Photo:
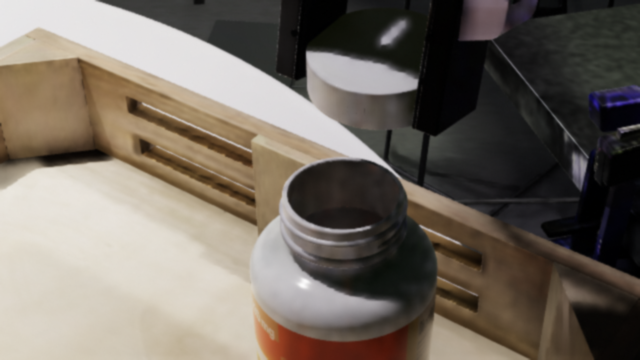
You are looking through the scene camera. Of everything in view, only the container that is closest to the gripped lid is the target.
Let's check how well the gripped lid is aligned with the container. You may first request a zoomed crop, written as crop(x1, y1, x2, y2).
crop(230, 0, 550, 320)
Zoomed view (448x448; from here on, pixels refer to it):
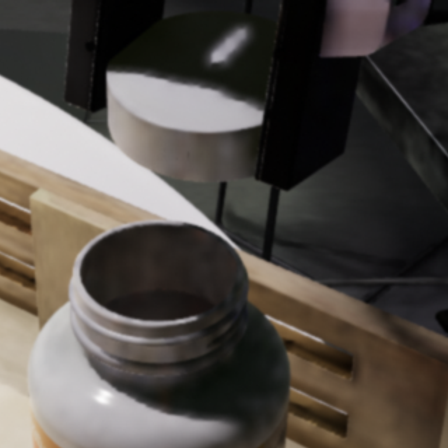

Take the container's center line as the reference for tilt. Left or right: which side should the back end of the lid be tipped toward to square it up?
Right

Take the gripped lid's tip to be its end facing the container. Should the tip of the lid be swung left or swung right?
It should be swung left.

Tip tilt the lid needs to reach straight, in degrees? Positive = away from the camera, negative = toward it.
-4°

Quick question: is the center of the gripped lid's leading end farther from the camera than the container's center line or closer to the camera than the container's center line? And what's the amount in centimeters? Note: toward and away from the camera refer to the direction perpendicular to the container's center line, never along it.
Farther, 0.36 cm

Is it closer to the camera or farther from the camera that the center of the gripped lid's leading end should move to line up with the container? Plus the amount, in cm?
Closer, 0.36 cm
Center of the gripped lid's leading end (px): [213, 116]
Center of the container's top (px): [158, 269]
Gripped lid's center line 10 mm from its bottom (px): [212, 73]
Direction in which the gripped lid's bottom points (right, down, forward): [0.05, 0.74, 0.67]
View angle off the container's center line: 52°
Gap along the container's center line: 3.43 cm
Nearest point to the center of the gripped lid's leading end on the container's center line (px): [157, 126]
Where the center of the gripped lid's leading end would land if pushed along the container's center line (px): [209, 258]
